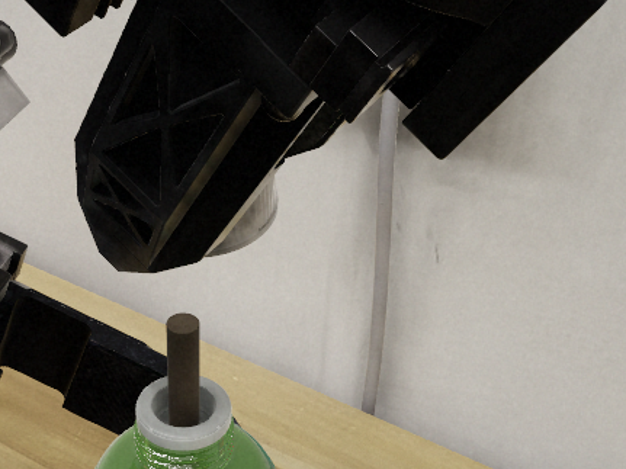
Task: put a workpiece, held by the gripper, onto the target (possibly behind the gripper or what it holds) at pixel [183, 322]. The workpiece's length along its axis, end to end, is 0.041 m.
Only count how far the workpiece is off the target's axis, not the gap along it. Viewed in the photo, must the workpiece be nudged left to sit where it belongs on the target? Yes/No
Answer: Yes
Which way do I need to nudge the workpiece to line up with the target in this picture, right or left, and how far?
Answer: Left, 4 mm
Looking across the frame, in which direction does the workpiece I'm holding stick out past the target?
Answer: To the right.
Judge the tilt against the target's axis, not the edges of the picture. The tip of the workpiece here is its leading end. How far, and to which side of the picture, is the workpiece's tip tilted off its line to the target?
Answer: 5° to the right
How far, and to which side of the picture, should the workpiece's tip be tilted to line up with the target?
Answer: 5° to the left
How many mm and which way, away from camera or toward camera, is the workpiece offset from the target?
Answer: 3 mm toward the camera.
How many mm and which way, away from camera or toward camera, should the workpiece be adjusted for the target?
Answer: 3 mm away from the camera.
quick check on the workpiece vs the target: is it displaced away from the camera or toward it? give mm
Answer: toward the camera, 3 mm
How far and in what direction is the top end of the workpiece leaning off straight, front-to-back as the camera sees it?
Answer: 7° toward the camera
